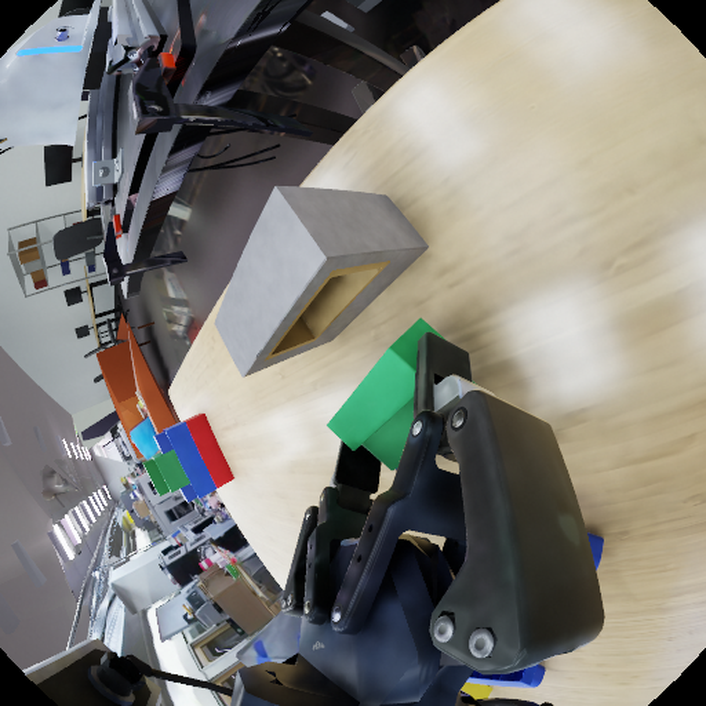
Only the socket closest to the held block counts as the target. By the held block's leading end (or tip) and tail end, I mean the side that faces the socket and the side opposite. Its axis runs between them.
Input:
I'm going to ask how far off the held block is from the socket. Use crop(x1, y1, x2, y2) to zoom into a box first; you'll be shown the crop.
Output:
crop(200, 190, 460, 450)
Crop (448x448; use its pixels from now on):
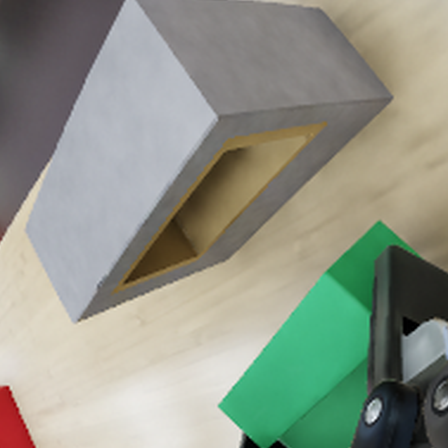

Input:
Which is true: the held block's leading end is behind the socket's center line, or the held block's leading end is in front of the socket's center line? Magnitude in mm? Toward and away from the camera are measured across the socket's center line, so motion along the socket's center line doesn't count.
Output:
Hard to tell from this view: somewhere between 10 mm in front and 0 mm. I'd look again from closer, or from another side.

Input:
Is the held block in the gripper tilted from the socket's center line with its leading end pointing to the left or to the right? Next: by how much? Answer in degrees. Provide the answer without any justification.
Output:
Left, 15 degrees

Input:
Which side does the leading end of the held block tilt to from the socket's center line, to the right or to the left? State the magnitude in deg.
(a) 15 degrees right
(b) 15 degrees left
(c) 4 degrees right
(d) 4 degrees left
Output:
b

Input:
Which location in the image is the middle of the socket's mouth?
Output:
[209, 214]

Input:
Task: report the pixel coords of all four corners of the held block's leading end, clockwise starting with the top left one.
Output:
[323, 272], [380, 218], [272, 350], [215, 407]

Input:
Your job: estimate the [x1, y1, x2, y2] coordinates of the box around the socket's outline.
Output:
[120, 133, 313, 286]

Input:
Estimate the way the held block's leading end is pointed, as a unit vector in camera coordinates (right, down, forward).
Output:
[-0.73, -0.66, 0.14]

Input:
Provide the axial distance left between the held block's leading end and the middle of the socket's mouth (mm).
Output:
37 mm

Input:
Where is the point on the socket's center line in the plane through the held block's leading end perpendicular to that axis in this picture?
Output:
[281, 327]

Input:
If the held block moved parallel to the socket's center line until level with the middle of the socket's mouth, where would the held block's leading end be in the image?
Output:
[218, 205]
